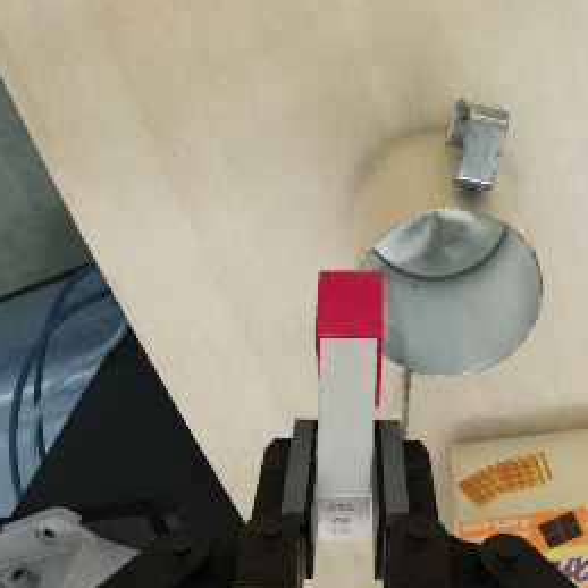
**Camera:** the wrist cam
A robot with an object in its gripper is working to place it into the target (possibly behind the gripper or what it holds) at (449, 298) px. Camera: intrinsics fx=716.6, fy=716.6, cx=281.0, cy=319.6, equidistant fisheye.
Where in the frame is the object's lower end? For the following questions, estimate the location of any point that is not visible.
[351, 311]
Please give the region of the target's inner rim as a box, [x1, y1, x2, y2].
[357, 210, 541, 375]
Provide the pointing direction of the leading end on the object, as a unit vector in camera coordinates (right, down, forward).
[0.08, -0.81, 0.58]
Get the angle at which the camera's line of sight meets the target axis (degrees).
28.2 deg
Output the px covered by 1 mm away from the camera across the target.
2.7
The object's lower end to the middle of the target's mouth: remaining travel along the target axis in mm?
21.2 mm
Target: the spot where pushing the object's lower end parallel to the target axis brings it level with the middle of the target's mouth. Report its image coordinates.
[354, 279]
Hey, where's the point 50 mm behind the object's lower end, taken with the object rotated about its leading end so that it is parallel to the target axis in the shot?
[341, 414]
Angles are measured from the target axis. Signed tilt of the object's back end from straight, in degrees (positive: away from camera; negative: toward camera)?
+24.5°
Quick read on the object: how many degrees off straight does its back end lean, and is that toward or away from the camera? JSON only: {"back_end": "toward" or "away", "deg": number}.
{"back_end": "away", "deg": 24.5}
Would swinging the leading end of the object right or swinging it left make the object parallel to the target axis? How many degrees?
Left, 0.4 deg
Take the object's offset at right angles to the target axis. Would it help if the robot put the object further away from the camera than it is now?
Yes
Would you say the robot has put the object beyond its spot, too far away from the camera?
No
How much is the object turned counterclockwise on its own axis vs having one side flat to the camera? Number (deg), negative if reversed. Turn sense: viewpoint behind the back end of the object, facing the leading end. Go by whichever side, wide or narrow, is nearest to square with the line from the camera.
1.6
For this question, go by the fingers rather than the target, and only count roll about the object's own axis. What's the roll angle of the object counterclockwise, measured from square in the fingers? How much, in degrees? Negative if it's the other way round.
0.9
